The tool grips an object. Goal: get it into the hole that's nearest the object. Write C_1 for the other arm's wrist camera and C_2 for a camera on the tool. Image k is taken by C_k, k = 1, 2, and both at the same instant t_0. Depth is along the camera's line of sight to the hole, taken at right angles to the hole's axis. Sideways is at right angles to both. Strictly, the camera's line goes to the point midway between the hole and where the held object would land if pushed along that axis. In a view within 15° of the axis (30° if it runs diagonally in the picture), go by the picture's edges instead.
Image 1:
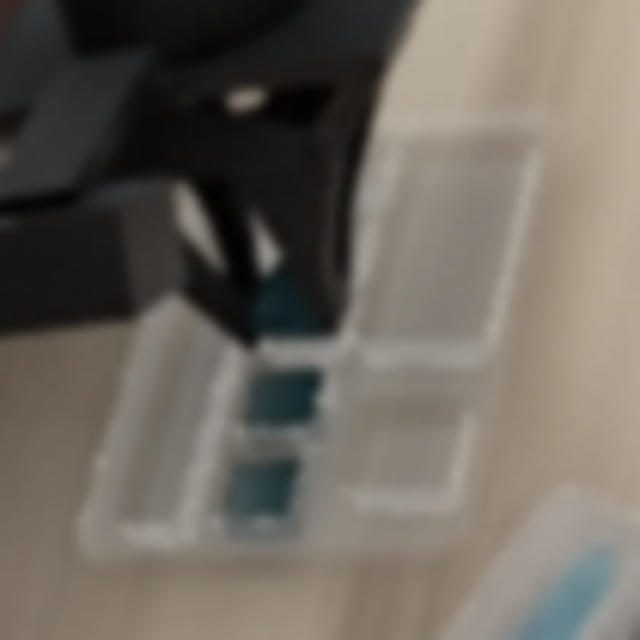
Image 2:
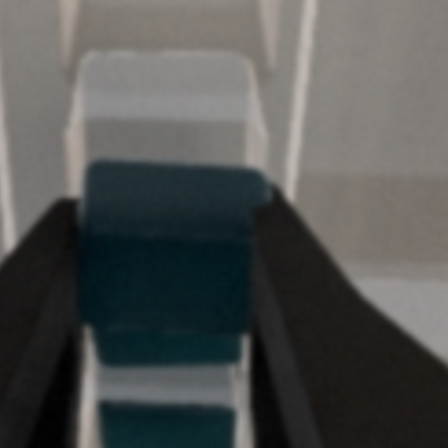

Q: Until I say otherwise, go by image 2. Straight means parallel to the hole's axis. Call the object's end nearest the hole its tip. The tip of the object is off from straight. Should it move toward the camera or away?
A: away
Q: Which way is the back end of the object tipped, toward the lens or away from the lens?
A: Away from the lens
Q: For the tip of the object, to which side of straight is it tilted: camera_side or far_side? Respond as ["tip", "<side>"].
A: ["tip", "camera_side"]
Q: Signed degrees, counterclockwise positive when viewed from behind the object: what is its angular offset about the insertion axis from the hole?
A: -4
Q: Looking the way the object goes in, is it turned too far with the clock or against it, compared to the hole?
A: With it
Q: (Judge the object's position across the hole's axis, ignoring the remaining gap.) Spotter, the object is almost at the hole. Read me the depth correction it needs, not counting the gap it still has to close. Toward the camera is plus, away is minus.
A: +2 mm
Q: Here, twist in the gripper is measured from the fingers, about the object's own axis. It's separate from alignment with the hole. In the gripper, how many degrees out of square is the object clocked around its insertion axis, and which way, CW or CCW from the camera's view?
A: 6° CW
